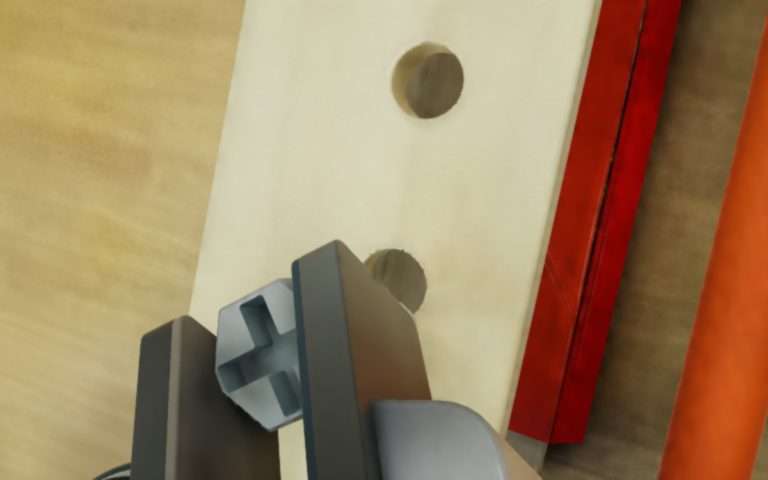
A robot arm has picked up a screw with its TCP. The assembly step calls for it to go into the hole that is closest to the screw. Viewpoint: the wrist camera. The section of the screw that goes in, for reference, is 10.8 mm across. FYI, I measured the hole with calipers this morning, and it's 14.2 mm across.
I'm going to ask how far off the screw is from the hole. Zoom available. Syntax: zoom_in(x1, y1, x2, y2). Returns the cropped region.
zoom_in(320, 210, 590, 480)
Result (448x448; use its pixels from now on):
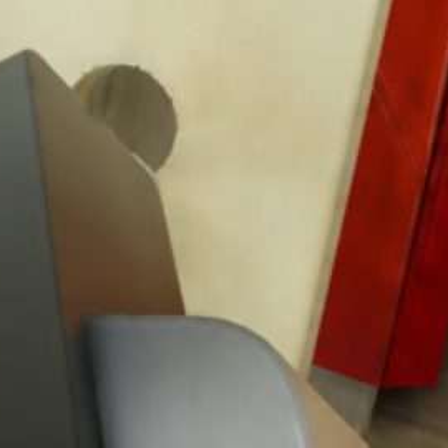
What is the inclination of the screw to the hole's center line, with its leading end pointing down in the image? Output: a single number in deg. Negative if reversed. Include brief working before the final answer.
Leading end at (131, 192)
10 mm back along its center line: (101, 199)
If it were straight, that would be at (102, 204)
The difference has a component of 4.9 px up in the image
At about 9.57 px/mm, that's 4.9 / 9.57 = 0.5 mm
Its back end leans asin(0.5 / 10) = 3° that way, so its leading end points down in the image
=> 3
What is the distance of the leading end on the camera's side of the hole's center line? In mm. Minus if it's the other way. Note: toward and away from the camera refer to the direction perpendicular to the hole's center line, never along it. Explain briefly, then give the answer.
Leading end at (131, 192), hole at (117, 125)
Gap along the axis ≈ 7.7 mm
Pushed straight in, it lands at (151, 184)
Its miss has a component of 14.5 px closer to the camera
Scale that way ≈ 8.07 px/mm
Offset = 14.5 / 8.07 = 1.8 mm
=> 1.8
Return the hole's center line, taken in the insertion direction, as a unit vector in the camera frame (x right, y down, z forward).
[0.32, -0.03, 0.95]
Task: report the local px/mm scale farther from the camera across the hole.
8.0
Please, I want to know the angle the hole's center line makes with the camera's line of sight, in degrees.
19°
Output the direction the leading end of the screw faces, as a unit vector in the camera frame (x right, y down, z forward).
[0.33, 0.03, 0.94]
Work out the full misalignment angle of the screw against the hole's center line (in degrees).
3°
